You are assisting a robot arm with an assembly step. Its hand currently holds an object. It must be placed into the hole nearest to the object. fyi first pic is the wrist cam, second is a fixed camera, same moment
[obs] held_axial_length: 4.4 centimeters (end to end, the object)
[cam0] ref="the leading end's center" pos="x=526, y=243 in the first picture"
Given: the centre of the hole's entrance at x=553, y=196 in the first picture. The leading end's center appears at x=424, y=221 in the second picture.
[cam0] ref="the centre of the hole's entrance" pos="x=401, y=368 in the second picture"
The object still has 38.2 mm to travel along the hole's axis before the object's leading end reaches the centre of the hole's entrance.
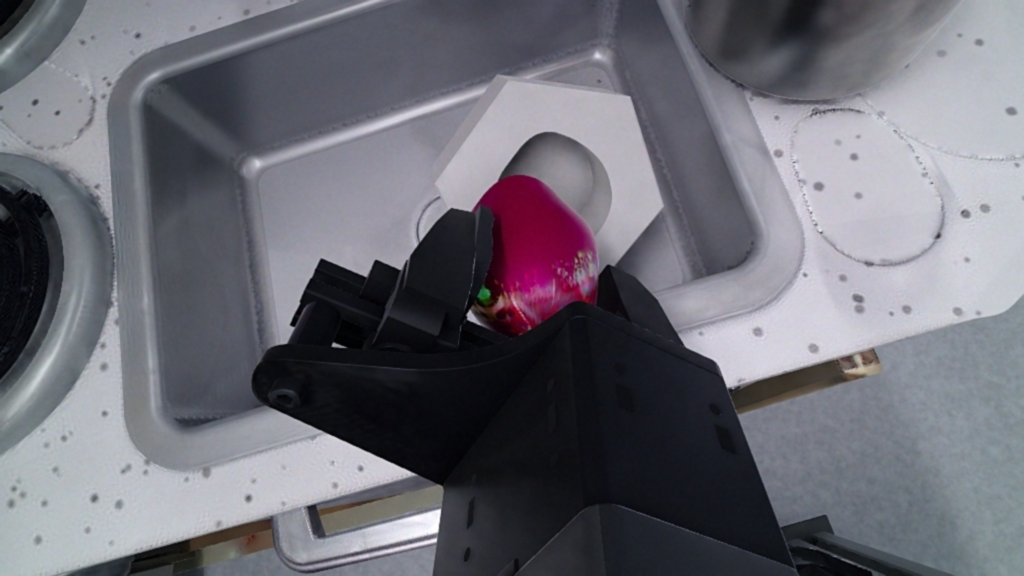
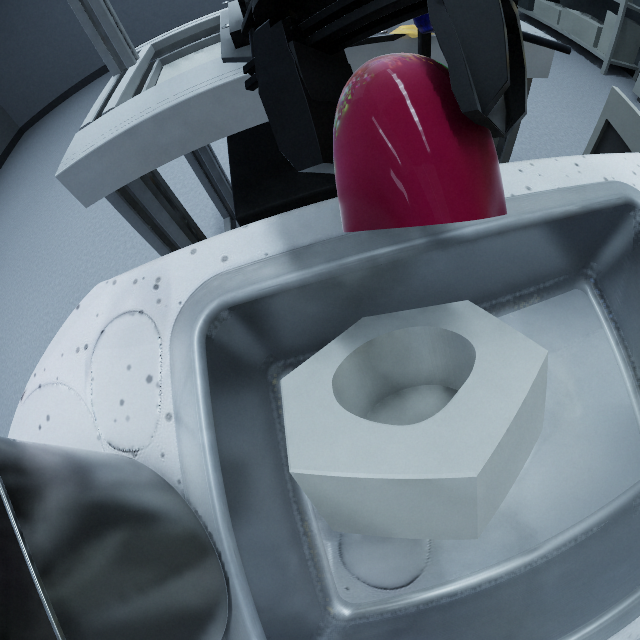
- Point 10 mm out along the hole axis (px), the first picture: x=559, y=203
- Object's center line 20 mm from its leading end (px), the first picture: x=527, y=279
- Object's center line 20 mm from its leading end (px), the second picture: x=410, y=140
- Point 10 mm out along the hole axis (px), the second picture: x=392, y=340
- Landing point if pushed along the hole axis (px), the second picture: x=453, y=349
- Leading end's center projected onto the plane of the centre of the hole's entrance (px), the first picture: x=509, y=208

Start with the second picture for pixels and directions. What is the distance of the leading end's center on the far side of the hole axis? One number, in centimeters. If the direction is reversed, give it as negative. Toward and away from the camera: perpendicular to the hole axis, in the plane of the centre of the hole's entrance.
0.28

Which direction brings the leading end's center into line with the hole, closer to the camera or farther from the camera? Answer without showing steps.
Closer

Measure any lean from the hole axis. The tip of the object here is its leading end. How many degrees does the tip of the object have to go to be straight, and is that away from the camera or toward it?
9°, away from the camera

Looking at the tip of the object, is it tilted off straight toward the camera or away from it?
Toward

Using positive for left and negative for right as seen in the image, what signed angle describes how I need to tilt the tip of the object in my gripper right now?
-9°

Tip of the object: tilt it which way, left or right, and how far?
9° to the right

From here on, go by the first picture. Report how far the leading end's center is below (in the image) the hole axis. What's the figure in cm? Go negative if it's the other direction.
0.40
